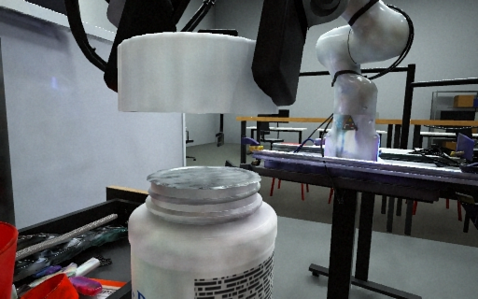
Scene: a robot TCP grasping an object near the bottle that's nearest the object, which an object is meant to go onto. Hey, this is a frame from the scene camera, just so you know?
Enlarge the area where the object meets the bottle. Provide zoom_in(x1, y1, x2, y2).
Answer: zoom_in(70, 20, 320, 270)
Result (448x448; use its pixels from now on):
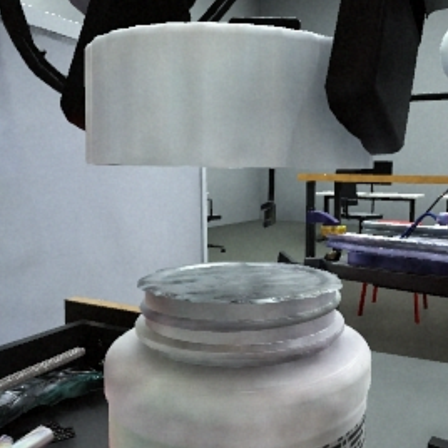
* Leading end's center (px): [235, 166]
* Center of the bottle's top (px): [242, 275]
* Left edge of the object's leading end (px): [91, 163]
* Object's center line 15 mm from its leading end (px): [235, 83]
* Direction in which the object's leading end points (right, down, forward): [-0.02, 0.99, 0.14]
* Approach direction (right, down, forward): [-0.02, 0.99, 0.12]
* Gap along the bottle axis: 22 mm
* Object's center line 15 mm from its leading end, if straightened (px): [235, 84]
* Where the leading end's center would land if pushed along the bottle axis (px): [234, 280]
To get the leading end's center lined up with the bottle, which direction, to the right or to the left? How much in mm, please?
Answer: Right, 2 mm
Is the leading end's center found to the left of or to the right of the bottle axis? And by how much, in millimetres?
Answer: Left, 2 mm
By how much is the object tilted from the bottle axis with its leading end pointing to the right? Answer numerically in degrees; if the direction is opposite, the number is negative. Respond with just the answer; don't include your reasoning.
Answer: 0
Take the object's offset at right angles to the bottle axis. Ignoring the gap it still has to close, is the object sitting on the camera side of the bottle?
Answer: Yes
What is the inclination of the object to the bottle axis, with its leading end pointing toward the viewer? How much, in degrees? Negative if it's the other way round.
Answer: -1
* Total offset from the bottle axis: 5 mm
